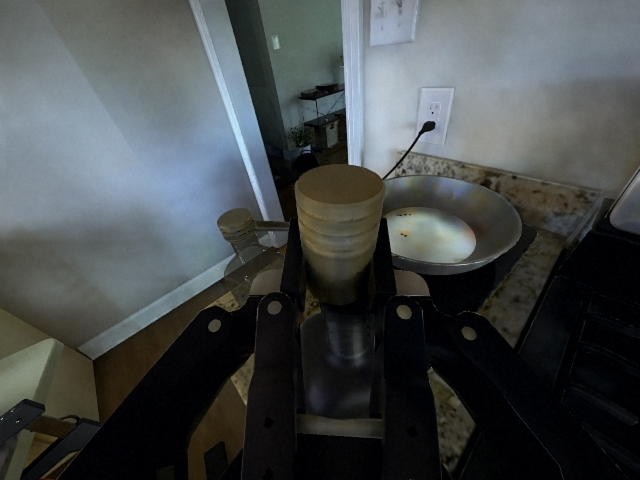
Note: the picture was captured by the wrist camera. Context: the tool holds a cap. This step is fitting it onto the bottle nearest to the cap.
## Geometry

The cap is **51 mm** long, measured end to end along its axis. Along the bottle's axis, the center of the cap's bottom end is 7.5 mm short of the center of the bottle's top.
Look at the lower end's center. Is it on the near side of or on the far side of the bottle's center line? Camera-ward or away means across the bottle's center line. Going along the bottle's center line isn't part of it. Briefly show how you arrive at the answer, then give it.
Lower end at [337, 278], bottle at [344, 284]
Gap along the axis ≈ 7.5 mm
Pushed straight on, it lands at [338, 288]
Its miss has a component of 3.6 px to the near side
Scale that way ≈ 1.58 px/mm
Offset = 3.6 / 1.58 = 2.3 mm
Answer: Near side
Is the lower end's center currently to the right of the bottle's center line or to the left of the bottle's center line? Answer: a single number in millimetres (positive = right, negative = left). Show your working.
Lower end at [337, 278], bottle at [344, 284]
Gap along the axis ≈ 7.5 mm
Pushed straight on, it lands at [338, 288]
Its miss has a component of 6.0 px left
Scale that way ≈ 1.98 px/mm
Offset = 6.0 / 1.98 = 3.0 mm
Answer: -3.0
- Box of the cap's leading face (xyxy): [306, 256, 368, 305]
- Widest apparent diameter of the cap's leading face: 62 px
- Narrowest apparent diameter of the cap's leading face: 49 px
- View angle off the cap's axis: 40°
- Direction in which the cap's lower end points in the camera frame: [0.03, 0.76, 0.65]
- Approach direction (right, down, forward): [0.12, 0.76, 0.64]
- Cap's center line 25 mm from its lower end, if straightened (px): [332, 239]
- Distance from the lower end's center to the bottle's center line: 3.8 mm
